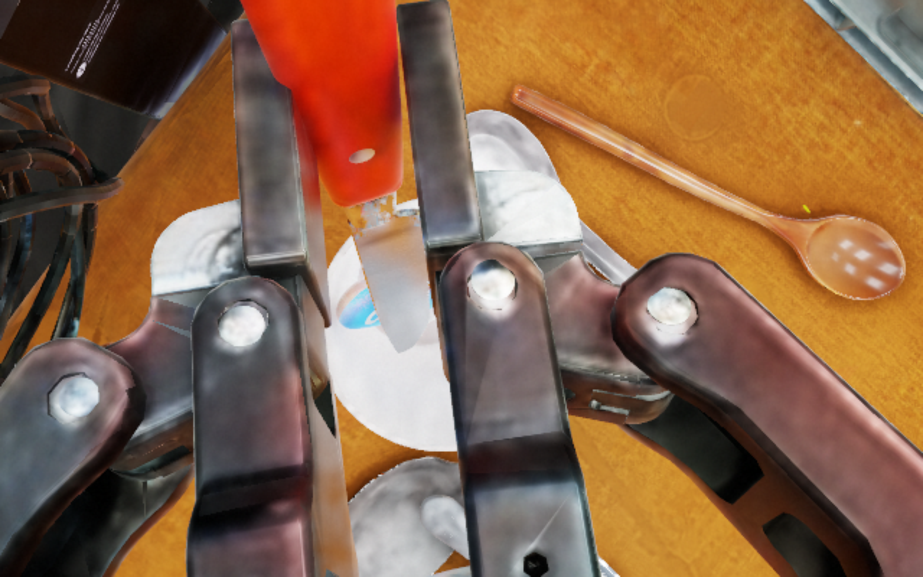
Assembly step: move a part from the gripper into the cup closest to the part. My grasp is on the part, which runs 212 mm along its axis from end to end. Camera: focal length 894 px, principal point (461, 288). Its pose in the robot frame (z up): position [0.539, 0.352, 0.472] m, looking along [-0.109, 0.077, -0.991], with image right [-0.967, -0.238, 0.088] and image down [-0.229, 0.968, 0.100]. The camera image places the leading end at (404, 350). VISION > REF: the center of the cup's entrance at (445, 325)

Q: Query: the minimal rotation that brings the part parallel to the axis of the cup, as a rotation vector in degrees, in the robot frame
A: [-21, -10, 0]

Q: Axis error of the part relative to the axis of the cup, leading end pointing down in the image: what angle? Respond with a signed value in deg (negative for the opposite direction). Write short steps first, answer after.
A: Leading end at (404, 350)
50 mm back along its center line: (392, 305)
If it were straight, that would be at (409, 384)
The difference has a component of 76.4 px up in the image
At about 3.95 px/mm, that's 76.4 / 3.95 = 19.3 mm
Its back end leans asin(19.3 / 50) = 23° that way, so its leading end points down in the image
Answer: 23

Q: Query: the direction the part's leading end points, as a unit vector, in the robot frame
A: [-0.17, 0.36, -0.92]

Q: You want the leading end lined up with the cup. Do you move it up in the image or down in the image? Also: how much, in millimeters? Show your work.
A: Leading end at (404, 350), cup at (445, 325)
Gap along the axis ≈ 34.8 mm
Pushed straight in, it lands at (401, 333)
Its miss has a component of 7.5 px down in the image
Scale that way ≈ 2.88 px/mm
Offset = 7.5 / 2.88 = 2.6 mm
Answer: Up, 2.6 mm

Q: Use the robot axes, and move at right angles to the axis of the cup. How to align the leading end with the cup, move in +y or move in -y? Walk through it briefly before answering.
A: Move right ≈ 15.1 mm, along [-0.97, -0.24, 0.00]
Move down in the image ≈ -2.6 mm, along [-0.24, 0.97, 0.00]
y: 15.1 × -0.24 + -2.6 × 0.97 = -6.1 mm
Answer: -y

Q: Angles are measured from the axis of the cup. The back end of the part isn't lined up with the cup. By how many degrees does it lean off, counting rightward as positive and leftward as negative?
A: -4°

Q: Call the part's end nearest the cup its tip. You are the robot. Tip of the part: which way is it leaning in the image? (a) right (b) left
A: a

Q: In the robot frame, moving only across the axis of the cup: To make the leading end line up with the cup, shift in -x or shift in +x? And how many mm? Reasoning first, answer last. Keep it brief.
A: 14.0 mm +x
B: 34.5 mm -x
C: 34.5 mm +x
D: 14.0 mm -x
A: Move right ≈ 15.1 mm, along [-0.97, -0.24, 0.00]
Move down in the image ≈ -2.6 mm, along [-0.24, 0.97, 0.00]
x: 15.1 × -0.97 + -2.6 × -0.24 = -14.0 mm
Answer: D

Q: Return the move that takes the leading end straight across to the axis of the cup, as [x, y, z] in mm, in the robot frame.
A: [-14.1, -6.1, 0.0]

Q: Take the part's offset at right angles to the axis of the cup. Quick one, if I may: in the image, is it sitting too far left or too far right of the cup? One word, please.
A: left

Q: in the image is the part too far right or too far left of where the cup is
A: too far left

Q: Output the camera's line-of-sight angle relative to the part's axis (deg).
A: 13°

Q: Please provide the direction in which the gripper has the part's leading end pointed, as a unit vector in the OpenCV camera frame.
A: [0.00, 0.29, 0.96]

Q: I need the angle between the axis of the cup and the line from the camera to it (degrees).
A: 9°

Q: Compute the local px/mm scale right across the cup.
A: 2.9

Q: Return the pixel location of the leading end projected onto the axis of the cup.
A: (453, 341)
